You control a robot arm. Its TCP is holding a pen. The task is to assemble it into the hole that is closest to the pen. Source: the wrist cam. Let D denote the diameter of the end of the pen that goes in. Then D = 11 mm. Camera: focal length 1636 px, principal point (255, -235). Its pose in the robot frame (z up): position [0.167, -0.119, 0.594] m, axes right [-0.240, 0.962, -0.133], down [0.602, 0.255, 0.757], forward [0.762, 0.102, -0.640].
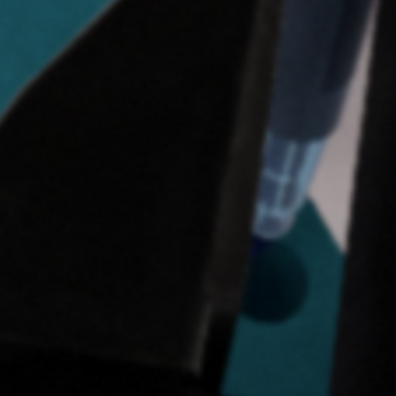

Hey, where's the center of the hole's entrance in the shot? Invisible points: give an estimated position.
(265, 279)
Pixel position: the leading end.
(259, 250)
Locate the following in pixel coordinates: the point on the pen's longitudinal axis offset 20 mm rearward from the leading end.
(285, 146)
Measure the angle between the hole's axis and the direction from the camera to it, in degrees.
25
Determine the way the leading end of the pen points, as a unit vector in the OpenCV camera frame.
[-0.16, 0.80, 0.58]
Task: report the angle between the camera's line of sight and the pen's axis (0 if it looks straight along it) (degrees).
38
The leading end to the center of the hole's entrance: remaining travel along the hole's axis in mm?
7.3 mm
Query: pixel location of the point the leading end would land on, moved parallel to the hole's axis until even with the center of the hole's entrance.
(246, 271)
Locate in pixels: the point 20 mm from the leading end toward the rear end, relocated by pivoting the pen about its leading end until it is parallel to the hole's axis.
(300, 186)
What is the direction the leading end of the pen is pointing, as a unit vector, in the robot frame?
[0.96, 0.11, 0.25]
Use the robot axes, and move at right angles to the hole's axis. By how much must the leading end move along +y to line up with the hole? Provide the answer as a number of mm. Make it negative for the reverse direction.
2.7
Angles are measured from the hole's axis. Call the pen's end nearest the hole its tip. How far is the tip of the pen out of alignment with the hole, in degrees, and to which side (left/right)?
4 degrees, right
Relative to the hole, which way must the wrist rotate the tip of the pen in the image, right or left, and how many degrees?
Left, 4 degrees
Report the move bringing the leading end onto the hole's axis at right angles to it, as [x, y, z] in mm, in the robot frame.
[0.0, 2.7, 0.5]
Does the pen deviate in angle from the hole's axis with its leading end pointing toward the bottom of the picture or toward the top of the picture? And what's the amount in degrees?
15° down
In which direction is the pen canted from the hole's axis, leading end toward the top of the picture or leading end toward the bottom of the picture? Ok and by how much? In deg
15° down
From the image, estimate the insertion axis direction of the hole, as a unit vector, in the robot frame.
[1.00, 0.00, 0.00]
